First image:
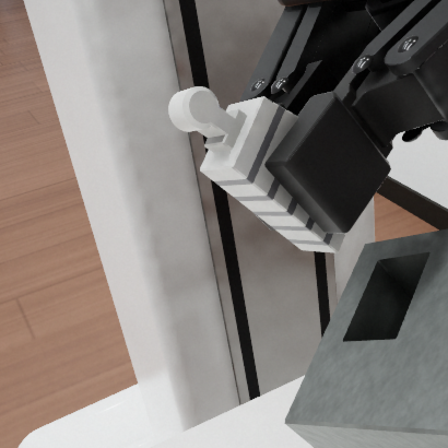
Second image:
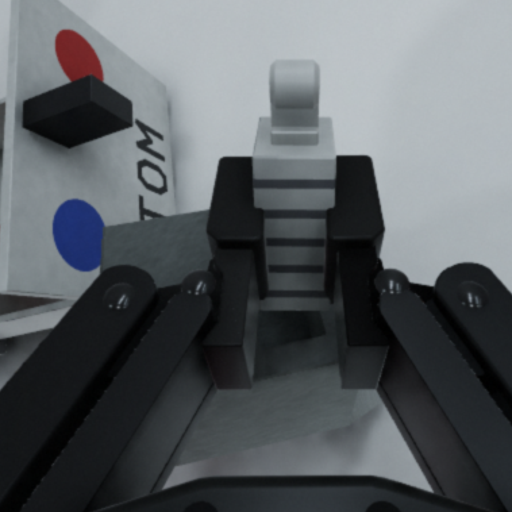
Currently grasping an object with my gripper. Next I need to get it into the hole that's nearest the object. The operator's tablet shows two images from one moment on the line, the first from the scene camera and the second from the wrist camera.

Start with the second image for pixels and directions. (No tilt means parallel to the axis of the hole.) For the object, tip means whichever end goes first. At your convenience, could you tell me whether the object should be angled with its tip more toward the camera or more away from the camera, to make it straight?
Away
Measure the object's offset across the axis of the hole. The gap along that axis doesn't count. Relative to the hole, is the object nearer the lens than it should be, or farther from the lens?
Nearer
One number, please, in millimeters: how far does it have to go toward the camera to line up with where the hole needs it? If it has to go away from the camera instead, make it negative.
-6.8 mm
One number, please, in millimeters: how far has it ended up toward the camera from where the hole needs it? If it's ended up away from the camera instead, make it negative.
+6.8 mm
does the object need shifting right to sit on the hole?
no
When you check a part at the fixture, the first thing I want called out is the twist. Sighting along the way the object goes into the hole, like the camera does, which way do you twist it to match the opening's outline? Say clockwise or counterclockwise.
counterclockwise
